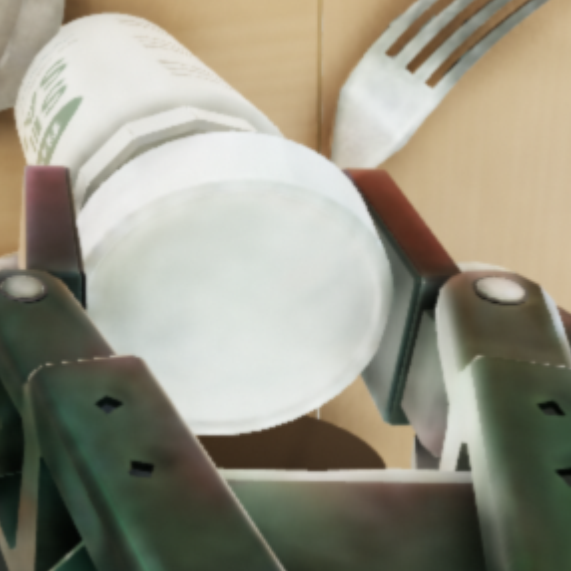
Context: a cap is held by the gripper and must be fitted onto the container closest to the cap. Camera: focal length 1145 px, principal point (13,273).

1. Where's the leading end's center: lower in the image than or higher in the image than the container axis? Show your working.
Leading end at (217,264), container at (193,238)
Gap along the axis ≈ 13.1 mm
Pushed straight on, it lands at (194,233)
Its miss has a component of 5.3 px toward the top of the picture
Scale that way ≈ 6.43 px/mm
Offset = 5.3 / 6.43 = 0.8 mm
So: Higher
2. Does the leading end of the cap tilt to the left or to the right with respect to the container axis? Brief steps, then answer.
Leading end at (217,264)
10 mm back along its center line: (228,309)
If it were straight, that would be at (236,292)
The difference has a component of 6.6 px to the left
At about 7.63 px/mm, that's 6.6 / 7.63 = 0.9 mm
Its back end leans asin(0.9 / 10) = 5° that way, so its leading end points to the right
So: Right
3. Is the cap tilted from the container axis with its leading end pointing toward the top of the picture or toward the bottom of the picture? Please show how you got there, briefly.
Leading end at (217,264)
10 mm back along its center line: (228,309)
If it were straight, that would be at (236,292)
The difference has a component of 17.9 px toward the bottom of the picture
At about 7.2 px/mm, that's 17.9 / 7.2 = 2.5 mm
Its back end leans asin(2.5 / 10) = 14° that way, so its leading end points toward the top of the picture
So: Up
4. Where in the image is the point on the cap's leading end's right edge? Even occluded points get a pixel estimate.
(370,268)
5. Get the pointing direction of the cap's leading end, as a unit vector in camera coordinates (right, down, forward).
[0.01, -0.58, 0.81]
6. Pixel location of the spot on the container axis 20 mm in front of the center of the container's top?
(228,289)
